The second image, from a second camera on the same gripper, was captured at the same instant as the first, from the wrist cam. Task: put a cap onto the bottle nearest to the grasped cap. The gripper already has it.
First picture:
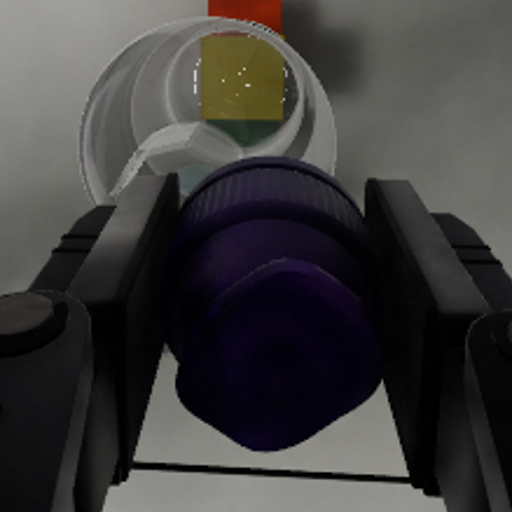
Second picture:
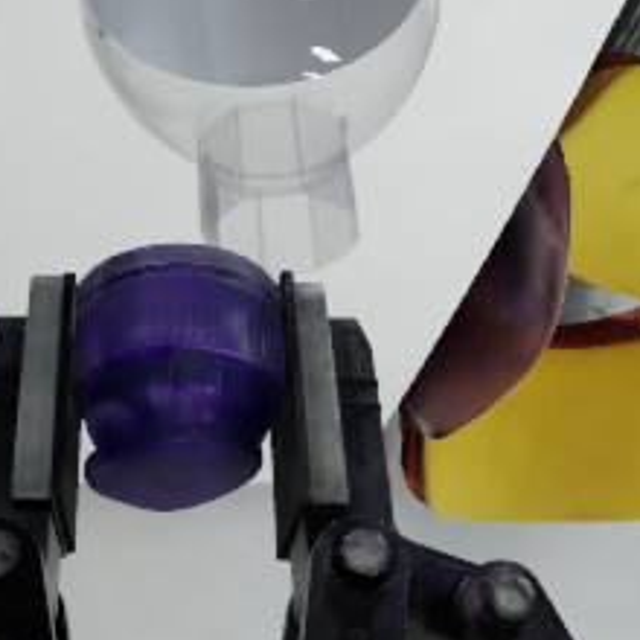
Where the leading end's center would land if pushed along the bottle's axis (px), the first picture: (269, 221)
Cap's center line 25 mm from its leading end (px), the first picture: (272, 350)
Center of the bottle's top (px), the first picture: (177, 211)
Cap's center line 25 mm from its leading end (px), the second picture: (177, 457)

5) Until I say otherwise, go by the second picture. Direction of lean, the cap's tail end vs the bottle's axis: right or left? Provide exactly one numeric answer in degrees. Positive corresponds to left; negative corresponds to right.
-0.2
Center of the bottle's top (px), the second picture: (281, 236)
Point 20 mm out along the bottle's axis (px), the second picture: (290, 347)
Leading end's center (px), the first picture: (270, 250)
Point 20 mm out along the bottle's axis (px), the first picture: (157, 252)
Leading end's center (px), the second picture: (177, 307)

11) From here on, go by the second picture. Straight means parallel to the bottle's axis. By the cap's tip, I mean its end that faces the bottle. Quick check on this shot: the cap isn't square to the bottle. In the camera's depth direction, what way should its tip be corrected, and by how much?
Toward the camera, 5.9°

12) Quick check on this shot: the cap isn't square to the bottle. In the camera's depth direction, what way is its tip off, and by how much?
Away from the camera, 5.9°
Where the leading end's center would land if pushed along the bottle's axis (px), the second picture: (176, 230)
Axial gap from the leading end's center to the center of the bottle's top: 14.0 mm

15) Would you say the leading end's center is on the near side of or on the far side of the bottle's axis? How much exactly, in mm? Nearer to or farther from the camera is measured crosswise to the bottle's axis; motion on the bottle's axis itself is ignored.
Near side, 3.1 mm

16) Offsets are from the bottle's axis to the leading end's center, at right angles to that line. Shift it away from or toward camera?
Away
